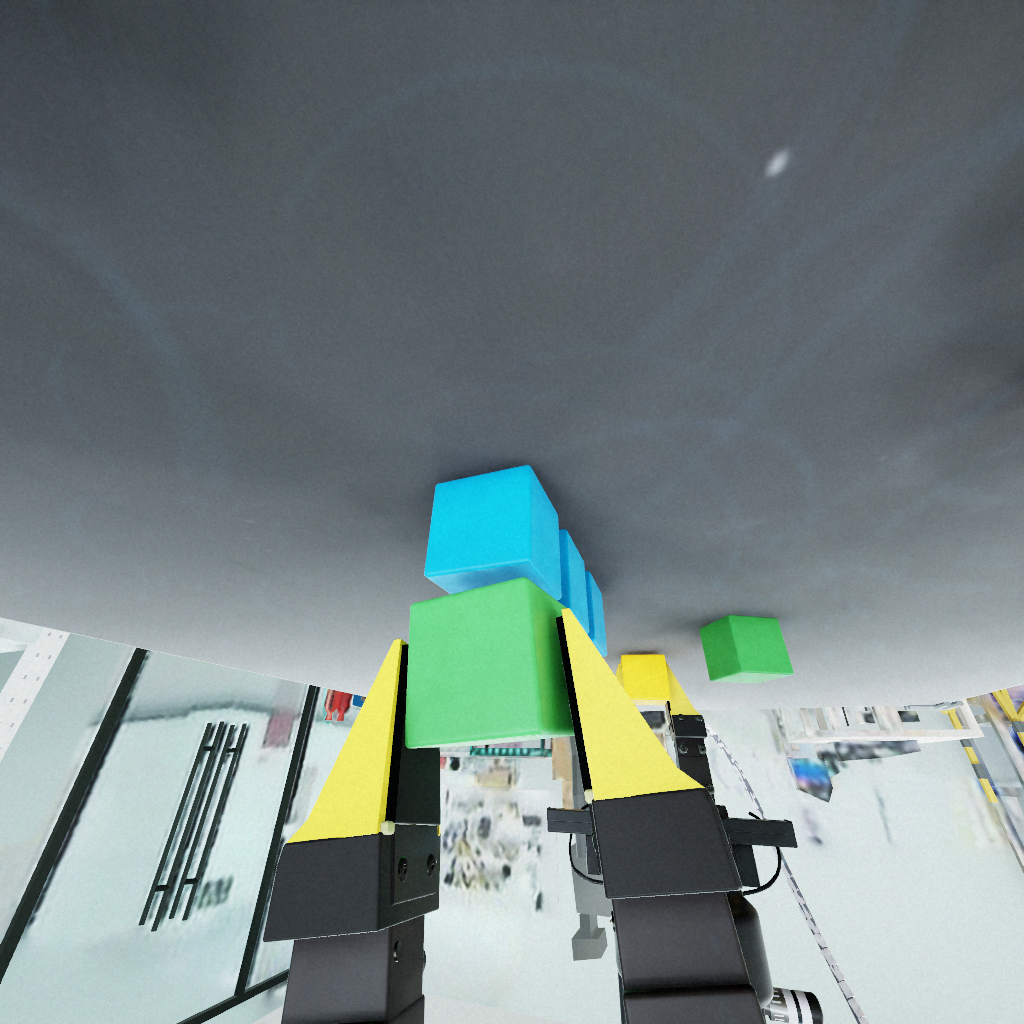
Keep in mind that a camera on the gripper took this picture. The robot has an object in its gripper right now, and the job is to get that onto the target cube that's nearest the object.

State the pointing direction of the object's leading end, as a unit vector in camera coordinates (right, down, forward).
[-0.08, -0.87, 0.49]
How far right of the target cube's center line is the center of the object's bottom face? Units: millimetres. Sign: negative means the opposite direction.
-0.3
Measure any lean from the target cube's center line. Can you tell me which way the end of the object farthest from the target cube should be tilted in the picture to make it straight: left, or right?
Left
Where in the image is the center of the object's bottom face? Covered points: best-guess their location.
(494, 605)
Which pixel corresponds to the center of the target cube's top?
(496, 589)
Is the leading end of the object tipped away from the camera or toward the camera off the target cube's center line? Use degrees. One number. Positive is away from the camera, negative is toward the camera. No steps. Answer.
-1
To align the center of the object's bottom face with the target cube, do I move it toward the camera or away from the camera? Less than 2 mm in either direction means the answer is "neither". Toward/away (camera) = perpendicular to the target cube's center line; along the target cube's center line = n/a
Away
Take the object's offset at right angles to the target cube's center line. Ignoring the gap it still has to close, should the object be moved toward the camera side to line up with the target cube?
No
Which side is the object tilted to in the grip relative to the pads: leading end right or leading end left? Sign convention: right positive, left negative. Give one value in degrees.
0
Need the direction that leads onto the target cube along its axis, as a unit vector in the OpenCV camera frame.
[0.02, -0.86, 0.51]
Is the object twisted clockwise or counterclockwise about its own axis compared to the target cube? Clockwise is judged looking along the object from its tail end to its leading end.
Counterclockwise
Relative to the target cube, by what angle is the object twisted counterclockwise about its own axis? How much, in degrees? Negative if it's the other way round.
4
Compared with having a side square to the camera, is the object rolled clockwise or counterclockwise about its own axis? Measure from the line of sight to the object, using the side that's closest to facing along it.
Counterclockwise
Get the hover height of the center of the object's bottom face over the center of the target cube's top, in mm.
8.1
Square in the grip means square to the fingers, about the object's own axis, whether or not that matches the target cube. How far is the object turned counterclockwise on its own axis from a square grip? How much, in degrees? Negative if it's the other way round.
12
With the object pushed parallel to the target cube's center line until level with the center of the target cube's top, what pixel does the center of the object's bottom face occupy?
(496, 575)
